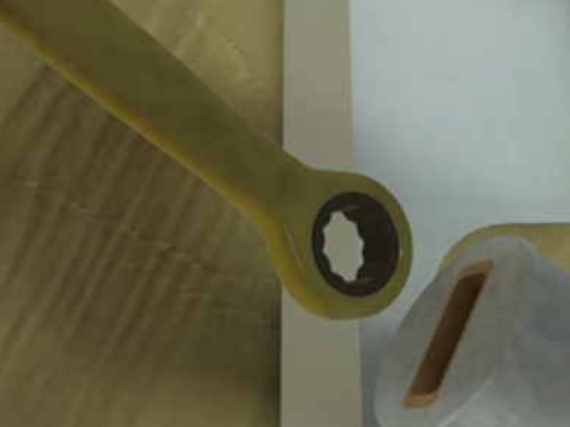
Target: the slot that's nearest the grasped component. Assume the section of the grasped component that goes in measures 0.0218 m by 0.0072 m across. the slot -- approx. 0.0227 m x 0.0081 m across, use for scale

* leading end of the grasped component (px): [394, 287]
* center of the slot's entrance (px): [448, 332]
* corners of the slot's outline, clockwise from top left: [459, 278], [489, 269], [436, 393], [407, 396]
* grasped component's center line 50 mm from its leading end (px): [133, 74]
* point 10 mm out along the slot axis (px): [401, 298]
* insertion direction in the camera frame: [0.78, 0.55, 0.29]
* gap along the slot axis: 12.5 mm
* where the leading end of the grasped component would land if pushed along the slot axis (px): [455, 330]
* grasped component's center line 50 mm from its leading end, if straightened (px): [116, 90]
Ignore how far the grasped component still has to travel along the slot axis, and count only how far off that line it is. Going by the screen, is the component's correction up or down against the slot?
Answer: The correction is down on the screen.
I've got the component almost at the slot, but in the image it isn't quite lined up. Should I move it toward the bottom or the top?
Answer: bottom
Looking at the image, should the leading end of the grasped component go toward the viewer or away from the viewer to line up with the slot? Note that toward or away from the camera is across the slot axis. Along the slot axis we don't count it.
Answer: away
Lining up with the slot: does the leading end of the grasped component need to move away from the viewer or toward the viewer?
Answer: away
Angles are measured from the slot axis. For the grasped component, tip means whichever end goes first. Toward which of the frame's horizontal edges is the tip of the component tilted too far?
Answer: Toward the bottom edge
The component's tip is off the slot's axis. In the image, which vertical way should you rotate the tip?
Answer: Up
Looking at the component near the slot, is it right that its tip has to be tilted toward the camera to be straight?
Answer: Yes
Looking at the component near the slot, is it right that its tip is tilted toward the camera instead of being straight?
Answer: No
